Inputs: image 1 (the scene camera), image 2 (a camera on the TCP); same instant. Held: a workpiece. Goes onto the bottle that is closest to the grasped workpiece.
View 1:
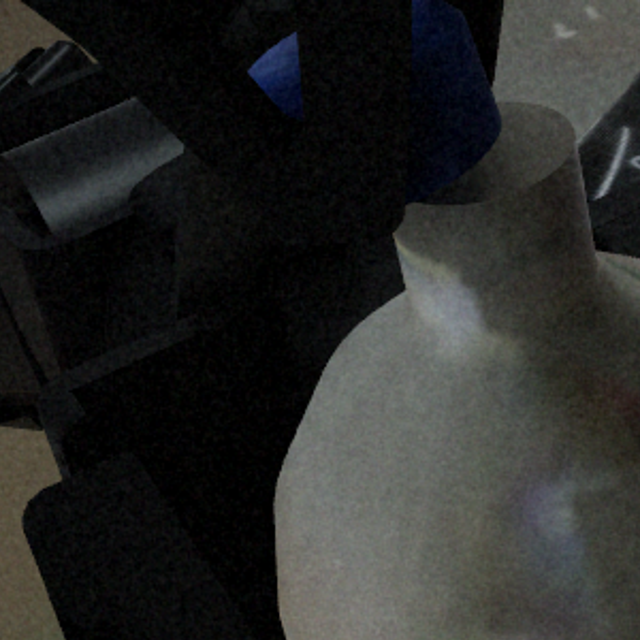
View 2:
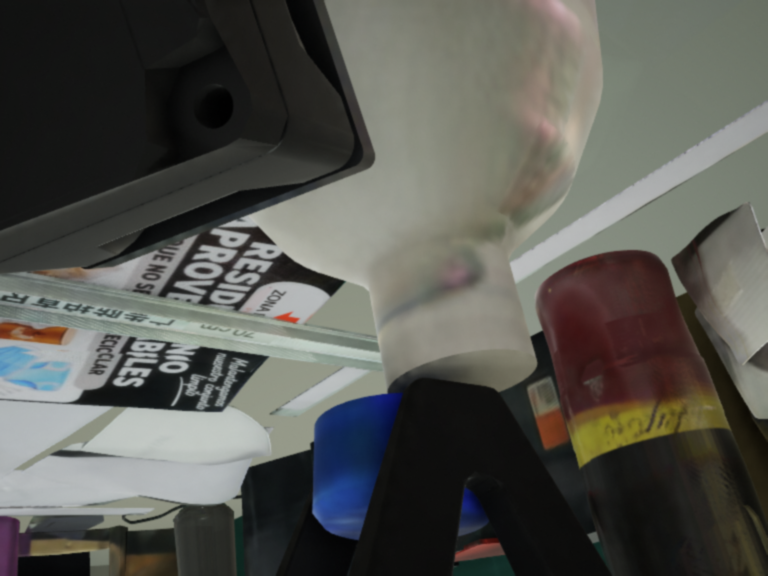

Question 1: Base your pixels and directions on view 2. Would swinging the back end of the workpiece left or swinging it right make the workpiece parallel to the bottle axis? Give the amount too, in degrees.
8 degrees right
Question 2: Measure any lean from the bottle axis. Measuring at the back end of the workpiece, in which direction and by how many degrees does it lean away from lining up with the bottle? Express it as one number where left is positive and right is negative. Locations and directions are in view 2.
+8°
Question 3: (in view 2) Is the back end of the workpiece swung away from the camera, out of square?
No
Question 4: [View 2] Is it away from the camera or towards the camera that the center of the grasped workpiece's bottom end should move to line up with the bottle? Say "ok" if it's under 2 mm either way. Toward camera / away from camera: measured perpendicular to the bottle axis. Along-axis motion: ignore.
towards
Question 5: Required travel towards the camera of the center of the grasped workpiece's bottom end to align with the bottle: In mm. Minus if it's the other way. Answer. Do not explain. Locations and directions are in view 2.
4
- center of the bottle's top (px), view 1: [475, 151]
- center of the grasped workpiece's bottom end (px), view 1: [388, 159]
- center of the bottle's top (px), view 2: [462, 380]
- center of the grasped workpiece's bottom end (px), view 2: [402, 427]
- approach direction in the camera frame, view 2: [-0.17, -0.88, 0.44]
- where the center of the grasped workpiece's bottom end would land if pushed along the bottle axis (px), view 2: [397, 401]
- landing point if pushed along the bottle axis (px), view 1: [395, 191]
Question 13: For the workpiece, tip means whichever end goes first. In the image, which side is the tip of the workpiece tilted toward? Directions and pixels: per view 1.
Right
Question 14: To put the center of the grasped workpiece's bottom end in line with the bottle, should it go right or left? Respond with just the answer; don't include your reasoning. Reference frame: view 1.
right
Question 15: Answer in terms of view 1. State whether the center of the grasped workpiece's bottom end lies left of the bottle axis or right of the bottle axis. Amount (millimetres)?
10 mm left
